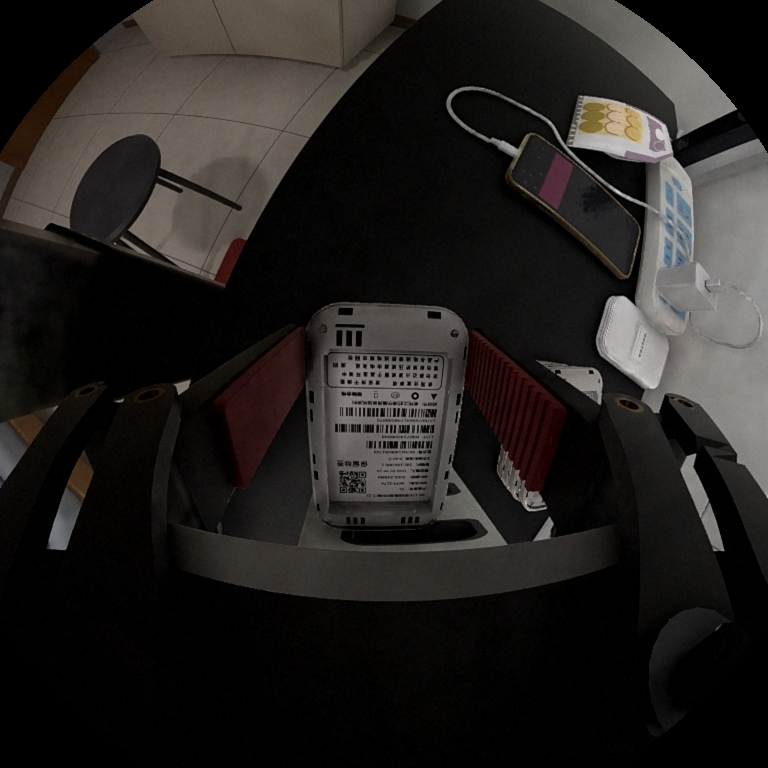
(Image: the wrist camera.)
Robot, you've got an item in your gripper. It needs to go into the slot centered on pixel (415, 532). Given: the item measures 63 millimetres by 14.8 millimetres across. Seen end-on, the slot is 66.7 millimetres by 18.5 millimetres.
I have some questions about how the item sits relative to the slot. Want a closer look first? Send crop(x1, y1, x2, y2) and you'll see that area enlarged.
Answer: crop(190, 260, 540, 610)
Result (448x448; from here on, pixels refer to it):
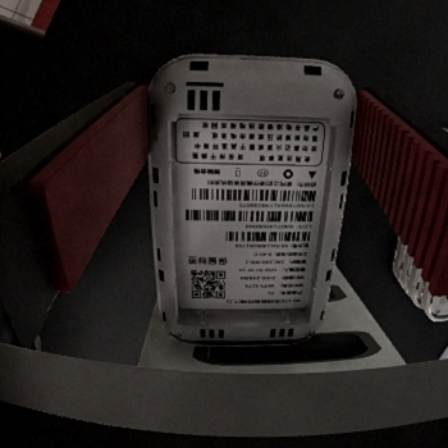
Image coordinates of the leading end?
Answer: x=241, y=339
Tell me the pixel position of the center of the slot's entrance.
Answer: x=289, y=348
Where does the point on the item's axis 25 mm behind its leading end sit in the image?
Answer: x=243, y=292
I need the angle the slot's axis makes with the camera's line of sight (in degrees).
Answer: 55°
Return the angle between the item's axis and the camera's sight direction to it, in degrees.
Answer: 45°
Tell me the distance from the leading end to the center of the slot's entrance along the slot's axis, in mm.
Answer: 4 mm
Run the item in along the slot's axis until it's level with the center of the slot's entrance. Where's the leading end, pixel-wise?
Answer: x=241, y=347
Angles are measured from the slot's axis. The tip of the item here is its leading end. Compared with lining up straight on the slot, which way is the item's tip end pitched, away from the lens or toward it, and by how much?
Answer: Away from the lens, 11°
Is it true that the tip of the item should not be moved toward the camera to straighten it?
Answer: No
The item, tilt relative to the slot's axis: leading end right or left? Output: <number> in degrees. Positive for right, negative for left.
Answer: -1
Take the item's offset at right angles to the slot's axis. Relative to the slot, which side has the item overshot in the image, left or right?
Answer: Left
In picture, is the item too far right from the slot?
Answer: No
